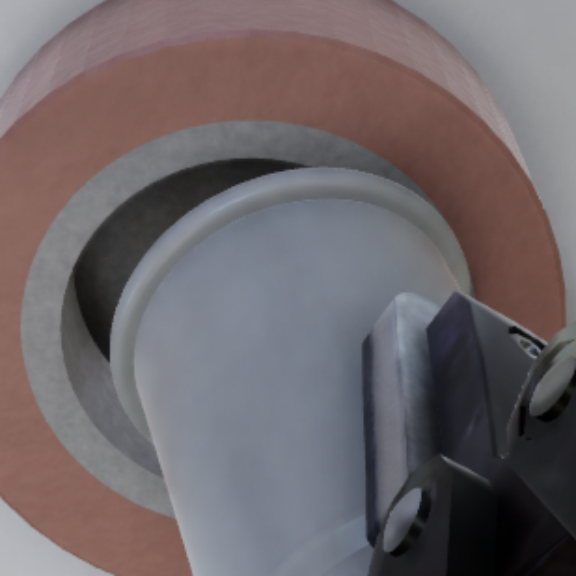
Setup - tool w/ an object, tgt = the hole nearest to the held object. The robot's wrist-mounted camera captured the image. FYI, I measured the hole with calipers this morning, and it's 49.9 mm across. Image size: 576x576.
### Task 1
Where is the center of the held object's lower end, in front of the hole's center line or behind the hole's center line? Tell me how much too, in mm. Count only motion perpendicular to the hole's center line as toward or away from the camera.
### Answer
In front, 6 mm
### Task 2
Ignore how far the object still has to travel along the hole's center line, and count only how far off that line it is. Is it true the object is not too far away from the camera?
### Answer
Yes
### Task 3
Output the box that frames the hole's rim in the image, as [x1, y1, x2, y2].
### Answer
[61, 159, 437, 495]
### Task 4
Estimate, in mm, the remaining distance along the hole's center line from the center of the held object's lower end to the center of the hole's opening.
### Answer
7 mm
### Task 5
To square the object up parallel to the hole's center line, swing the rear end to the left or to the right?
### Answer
Left
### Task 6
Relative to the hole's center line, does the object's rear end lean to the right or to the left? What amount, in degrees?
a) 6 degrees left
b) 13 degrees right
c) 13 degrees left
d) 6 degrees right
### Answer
b
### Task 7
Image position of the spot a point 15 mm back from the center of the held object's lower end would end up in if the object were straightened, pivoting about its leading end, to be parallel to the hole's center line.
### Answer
[293, 381]
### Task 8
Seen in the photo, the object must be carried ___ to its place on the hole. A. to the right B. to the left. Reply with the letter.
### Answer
B
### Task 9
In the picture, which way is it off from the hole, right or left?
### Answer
right
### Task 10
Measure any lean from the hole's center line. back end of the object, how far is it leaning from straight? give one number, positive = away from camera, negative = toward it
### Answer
+10°
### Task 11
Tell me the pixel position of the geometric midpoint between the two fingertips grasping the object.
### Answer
[360, 501]
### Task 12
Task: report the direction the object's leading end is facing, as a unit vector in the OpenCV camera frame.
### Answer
[-0.25, -0.40, 0.88]
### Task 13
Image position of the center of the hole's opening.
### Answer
[249, 332]
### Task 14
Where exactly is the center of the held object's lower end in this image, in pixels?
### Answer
[289, 316]
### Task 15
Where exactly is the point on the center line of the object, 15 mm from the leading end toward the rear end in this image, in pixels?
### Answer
[321, 396]
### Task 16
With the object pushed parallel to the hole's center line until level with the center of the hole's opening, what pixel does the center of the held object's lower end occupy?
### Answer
[287, 289]
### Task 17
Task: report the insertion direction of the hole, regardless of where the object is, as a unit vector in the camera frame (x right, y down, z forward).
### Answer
[-0.03, -0.26, 0.97]
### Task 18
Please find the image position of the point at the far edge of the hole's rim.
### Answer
[256, 495]
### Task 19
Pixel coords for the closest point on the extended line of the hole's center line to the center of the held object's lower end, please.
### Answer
[250, 360]
